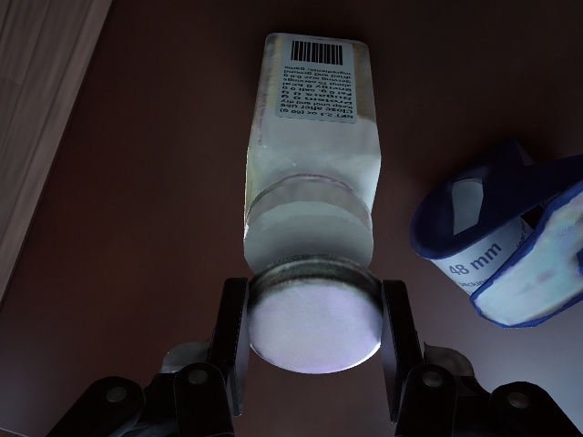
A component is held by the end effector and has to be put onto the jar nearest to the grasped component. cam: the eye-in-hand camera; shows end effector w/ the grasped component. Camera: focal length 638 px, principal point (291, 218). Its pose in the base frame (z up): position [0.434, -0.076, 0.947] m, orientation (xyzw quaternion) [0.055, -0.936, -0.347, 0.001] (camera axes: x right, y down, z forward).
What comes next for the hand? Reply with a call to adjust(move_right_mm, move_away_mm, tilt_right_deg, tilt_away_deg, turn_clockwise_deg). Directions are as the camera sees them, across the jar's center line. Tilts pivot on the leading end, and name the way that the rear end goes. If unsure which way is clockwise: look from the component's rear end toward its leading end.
adjust(-2.4, -18.3, 0, 1, 0)
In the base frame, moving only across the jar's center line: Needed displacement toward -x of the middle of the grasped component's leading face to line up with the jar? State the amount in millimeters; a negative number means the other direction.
-4.5
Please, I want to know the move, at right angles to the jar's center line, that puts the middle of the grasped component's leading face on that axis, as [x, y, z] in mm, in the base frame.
[4.5, -17.9, 0.0]
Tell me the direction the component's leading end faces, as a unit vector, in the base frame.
[0.00, 0.01, -1.00]
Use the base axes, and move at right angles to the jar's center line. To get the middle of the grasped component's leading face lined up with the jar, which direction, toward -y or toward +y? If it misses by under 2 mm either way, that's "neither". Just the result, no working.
-y
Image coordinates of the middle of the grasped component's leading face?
(315, 304)
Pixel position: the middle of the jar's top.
(308, 251)
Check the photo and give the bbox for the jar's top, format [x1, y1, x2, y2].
[243, 200, 373, 295]
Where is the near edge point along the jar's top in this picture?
(308, 200)
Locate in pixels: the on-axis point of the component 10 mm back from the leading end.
(314, 329)
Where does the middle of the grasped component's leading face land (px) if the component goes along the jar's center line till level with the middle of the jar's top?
(315, 293)
